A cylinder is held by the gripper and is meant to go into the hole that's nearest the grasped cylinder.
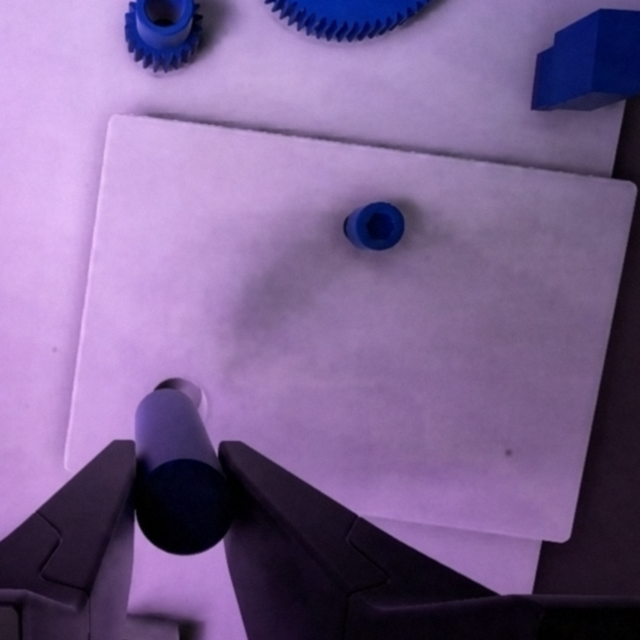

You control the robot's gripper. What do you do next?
Shift the cylinder 4.1 mm to the right and 3.7 mm toward the bottom of the picture. Then guide it straight in.
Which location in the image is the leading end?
[166, 420]
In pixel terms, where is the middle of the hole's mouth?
[177, 406]
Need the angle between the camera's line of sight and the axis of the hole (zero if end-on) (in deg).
15.0
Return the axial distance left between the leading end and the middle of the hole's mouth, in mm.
27.1
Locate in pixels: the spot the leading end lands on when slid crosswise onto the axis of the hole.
[183, 435]
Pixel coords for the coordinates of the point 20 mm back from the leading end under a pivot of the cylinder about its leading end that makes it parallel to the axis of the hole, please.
[170, 447]
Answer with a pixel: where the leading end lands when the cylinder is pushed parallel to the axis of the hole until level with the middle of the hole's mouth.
[163, 393]
